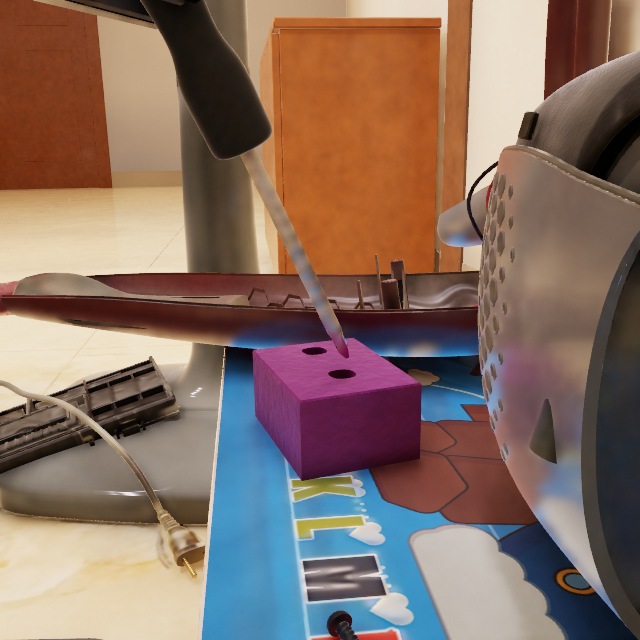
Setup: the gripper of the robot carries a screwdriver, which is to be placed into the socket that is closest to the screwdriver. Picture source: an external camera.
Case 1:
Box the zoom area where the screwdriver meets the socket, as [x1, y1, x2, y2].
[300, 280, 420, 400]
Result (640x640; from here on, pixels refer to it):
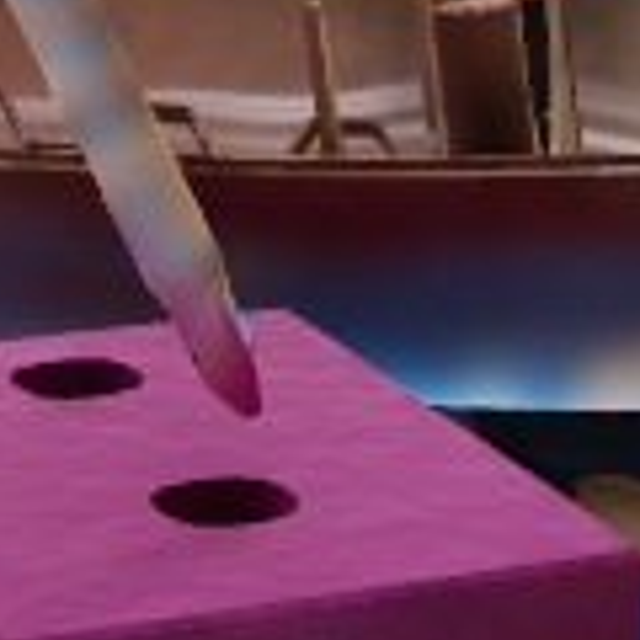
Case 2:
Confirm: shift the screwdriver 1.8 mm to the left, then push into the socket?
Not yet. Swing the screwdriver's tail end 23 degrees to the right and 11 degrees further from the camera, pivoting on its leading end. Then make that move, and slide it straight in.
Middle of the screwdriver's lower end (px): (254, 413)
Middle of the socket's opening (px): (225, 501)
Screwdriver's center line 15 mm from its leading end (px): (154, 208)
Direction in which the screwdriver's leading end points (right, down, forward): [0.41, 0.82, 0.39]
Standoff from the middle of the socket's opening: 5.3 mm
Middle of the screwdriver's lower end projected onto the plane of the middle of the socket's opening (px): (254, 497)
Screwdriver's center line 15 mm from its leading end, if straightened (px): (252, 172)
